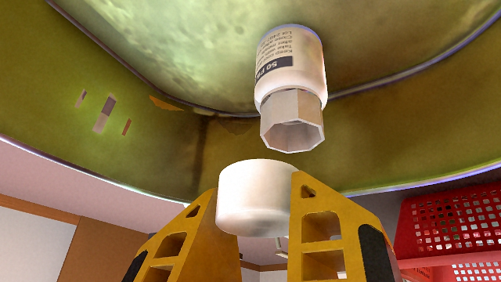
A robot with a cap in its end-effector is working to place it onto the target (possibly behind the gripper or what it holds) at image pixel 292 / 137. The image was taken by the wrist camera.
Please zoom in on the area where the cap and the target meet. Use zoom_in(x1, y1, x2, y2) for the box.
zoom_in(180, 80, 360, 260)
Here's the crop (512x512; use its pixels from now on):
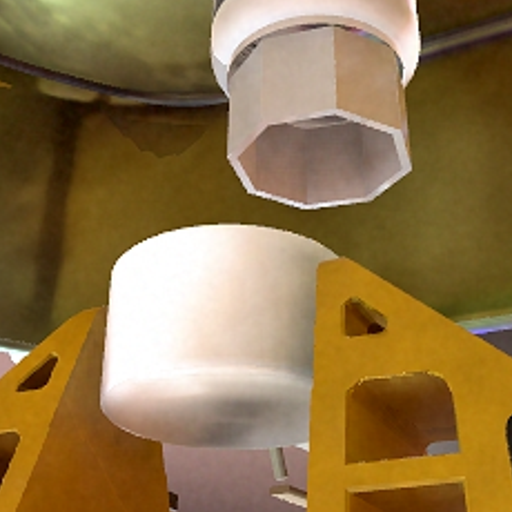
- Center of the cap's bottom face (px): [230, 282]
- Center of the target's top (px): [319, 163]
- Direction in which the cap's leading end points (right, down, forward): [0.02, -0.83, 0.55]
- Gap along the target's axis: 21.2 mm
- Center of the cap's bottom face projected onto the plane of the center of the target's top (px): [234, 160]
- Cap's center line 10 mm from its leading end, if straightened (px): [228, 347]
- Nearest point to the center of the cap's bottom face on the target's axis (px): [323, 286]
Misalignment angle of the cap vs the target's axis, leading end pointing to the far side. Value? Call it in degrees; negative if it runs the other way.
1
